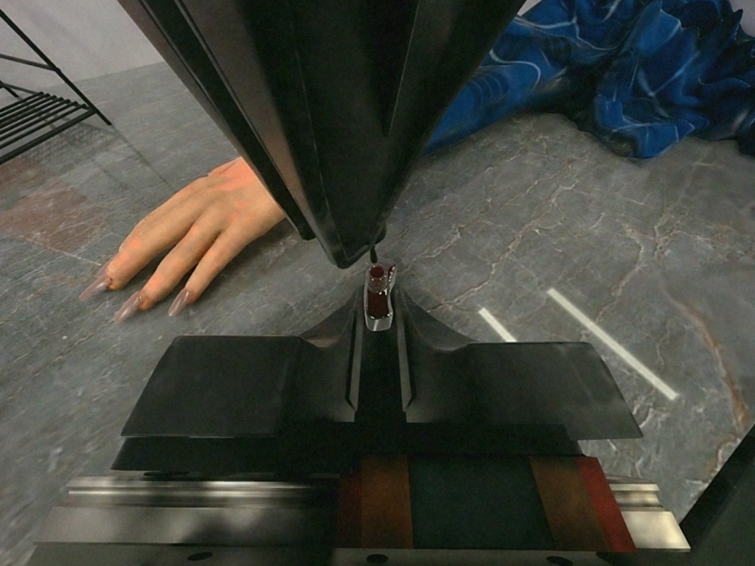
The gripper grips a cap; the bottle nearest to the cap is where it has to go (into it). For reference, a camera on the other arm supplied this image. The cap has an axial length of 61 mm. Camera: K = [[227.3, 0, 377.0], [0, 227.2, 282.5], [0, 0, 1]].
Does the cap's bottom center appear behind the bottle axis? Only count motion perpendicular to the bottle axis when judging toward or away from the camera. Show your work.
Bottom at x=374, y=261, bottle at x=377, y=272
Gap along the axis ≈ 8.8 mm
Pushed straight in, it lands at x=375, y=270
Its miss has a component of 2.0 px away from the viewer
Scale that way ≈ 1.6 px/mm
Offset = 2.0 / 1.6 = 1.2 mm
So: yes
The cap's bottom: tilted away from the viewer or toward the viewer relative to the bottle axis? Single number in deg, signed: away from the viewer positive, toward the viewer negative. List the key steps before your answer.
If it were straight, the cap would be seen about 34° from end-on
It's seen about 31° from end-on
Its rear end leans 34 - 31 = 3° toward the viewer, so its bottom points away from the viewer
So: 3
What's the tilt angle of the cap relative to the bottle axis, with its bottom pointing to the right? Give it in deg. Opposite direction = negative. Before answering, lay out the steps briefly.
Bottom at x=374, y=261
10 mm back along its center line: x=372, y=250
If it were straight, that would be at x=373, y=249
The difference has a component of 1.5 px to the left
At about 2.16 px/mm, that's 1.5 / 2.16 = 0.7 mm
Its rear end leans asin(0.7 / 10) = 4° that way, so its bottom points to the right
So: 4
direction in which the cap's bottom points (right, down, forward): [0.09, 0.41, 0.91]
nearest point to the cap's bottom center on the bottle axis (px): x=376, y=263
